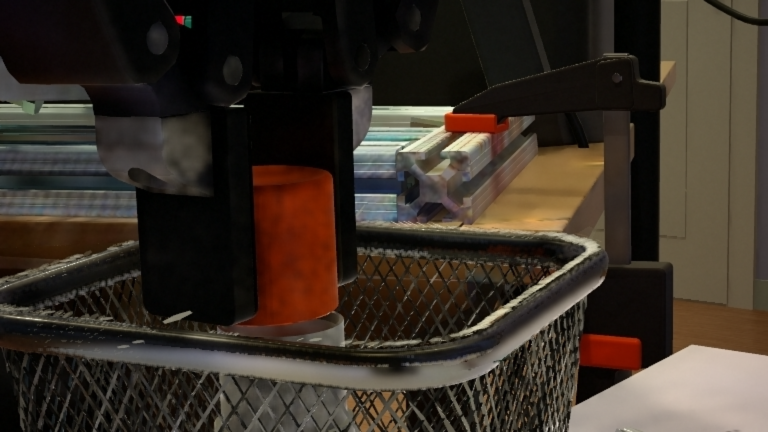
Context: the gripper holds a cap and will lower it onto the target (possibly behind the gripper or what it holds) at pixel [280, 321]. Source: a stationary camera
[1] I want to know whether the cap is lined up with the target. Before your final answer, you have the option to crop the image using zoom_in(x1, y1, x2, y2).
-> zoom_in(130, 100, 390, 360)
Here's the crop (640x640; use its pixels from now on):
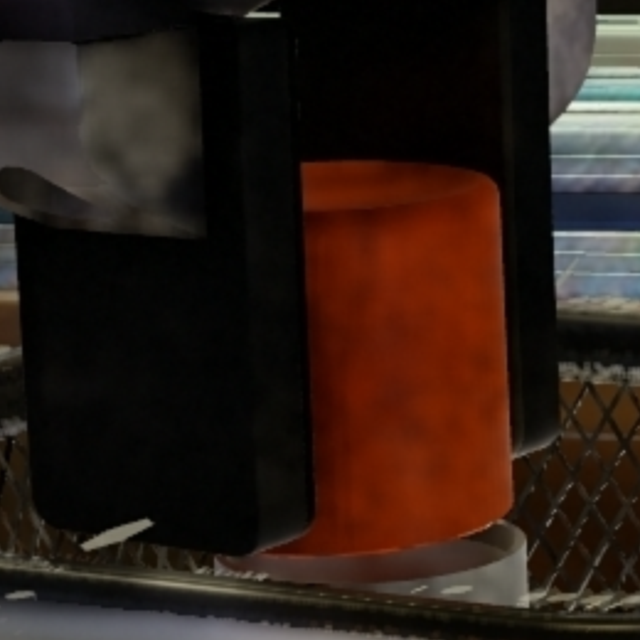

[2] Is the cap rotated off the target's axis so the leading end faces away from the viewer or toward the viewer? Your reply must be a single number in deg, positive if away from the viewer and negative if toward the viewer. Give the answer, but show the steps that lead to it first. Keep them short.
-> If it were straight, the cap would be seen about 77° from end-on
It's seen about 76° from end-on
Its back end leans 77 - 76 = 1° toward the viewer, so its leading end points away from the viewer
So: 1
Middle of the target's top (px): [370, 544]
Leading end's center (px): [333, 511]
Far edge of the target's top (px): [368, 507]
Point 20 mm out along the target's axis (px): [359, 287]
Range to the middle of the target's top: 25.8 cm
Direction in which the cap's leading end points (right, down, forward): [0.03, 0.98, 0.18]
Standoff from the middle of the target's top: 3.1 mm
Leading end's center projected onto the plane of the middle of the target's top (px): [335, 550]
